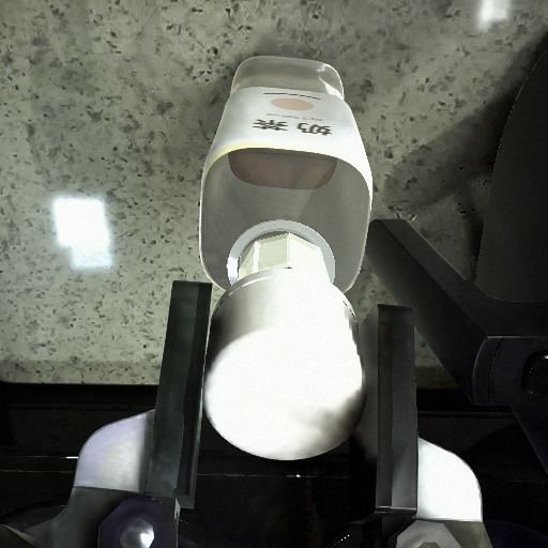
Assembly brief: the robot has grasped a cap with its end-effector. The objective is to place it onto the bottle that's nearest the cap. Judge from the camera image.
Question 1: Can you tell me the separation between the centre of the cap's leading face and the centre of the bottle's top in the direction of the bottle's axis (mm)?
35.2 mm
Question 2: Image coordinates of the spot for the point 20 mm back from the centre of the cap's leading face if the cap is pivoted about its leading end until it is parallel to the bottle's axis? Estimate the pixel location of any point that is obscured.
(285, 390)
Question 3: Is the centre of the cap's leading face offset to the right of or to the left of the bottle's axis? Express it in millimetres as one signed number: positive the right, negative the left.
-0.2
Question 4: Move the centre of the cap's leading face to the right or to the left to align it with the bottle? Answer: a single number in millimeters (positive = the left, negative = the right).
-0.2
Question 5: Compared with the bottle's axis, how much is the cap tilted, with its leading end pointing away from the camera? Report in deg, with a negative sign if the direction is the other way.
-0.8
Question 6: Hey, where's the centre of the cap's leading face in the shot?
(284, 331)
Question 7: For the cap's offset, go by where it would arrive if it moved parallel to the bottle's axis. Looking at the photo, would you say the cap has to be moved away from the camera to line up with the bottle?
Yes
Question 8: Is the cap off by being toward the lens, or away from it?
Toward the lens, 14.6 mm.
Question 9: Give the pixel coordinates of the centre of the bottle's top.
(284, 305)
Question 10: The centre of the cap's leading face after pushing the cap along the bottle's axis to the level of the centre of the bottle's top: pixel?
(283, 257)
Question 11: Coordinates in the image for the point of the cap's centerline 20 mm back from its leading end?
(284, 392)
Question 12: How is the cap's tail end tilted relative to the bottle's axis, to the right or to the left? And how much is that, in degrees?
left, 0.3°
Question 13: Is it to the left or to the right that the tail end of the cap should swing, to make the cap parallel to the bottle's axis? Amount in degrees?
right, 0.3°
